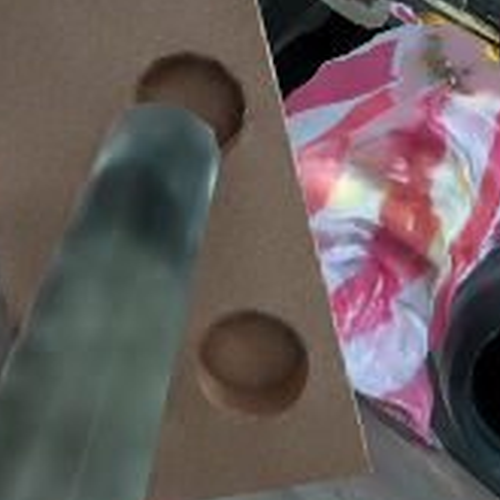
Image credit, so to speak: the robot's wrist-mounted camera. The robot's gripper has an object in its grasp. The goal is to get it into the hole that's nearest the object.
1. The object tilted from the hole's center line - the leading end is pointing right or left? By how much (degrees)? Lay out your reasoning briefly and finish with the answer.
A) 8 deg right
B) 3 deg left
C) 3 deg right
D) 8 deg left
Leading end at (165, 144)
50 mm back along its center line: (105, 311)
If it were straight, that would be at (137, 219)
The difference has a component of 37.1 px left
At about 5.3 px/mm, that's 37.1 / 5.3 = 7.0 mm
Its rear end leans asin(7.0 / 50) = 8° that way, so its leading end points right
=> A
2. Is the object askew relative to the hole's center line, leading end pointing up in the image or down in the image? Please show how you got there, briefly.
Leading end at (165, 144)
50 mm back along its center line: (105, 311)
If it were straight, that would be at (137, 219)
The difference has a component of 104.1 px down in the image
At about 5.2 px/mm, that's 104.1 / 5.2 = 20.0 mm
Its rear end leans asin(20.0 / 50) = 24° that way, so its leading end points up in the image
=> up
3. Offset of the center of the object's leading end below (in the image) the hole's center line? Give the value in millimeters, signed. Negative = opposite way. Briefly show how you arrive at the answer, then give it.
Leading end at (165, 144), hole at (187, 110)
Gap along the axis ≈ 32.3 mm
Pushed straight in, it lands at (177, 113)
Its miss has a component of 2.5 px down in the image
Scale that way ≈ 3.49 px/mm
Offset = 2.5 / 3.49 = 0.7 mm
=> 0.7
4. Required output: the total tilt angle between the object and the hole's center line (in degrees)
25 deg
